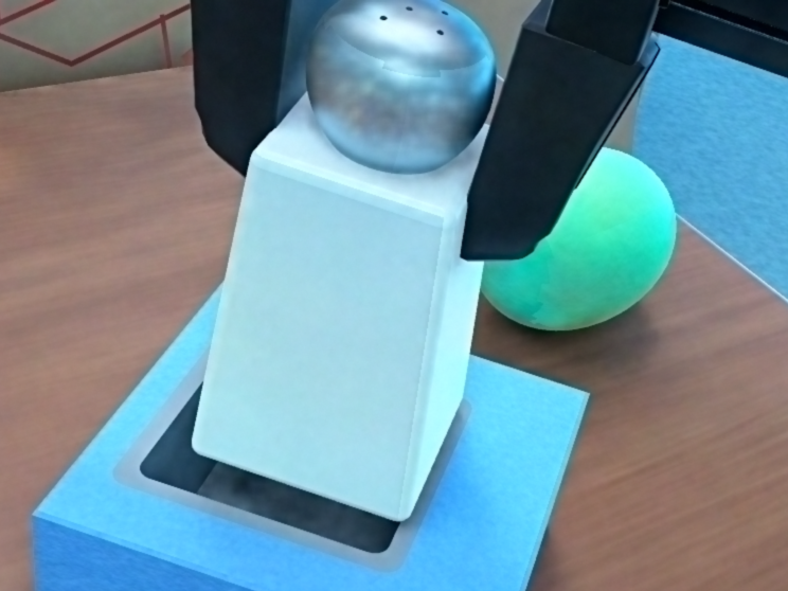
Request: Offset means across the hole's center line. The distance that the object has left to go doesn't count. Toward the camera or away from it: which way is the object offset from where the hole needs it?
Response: Away
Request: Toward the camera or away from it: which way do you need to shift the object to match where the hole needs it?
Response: Toward
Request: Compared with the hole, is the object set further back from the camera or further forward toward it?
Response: Further back
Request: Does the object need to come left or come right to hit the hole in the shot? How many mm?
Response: Left, 4 mm
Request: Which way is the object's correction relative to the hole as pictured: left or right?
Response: Left
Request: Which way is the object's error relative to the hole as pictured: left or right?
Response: Right
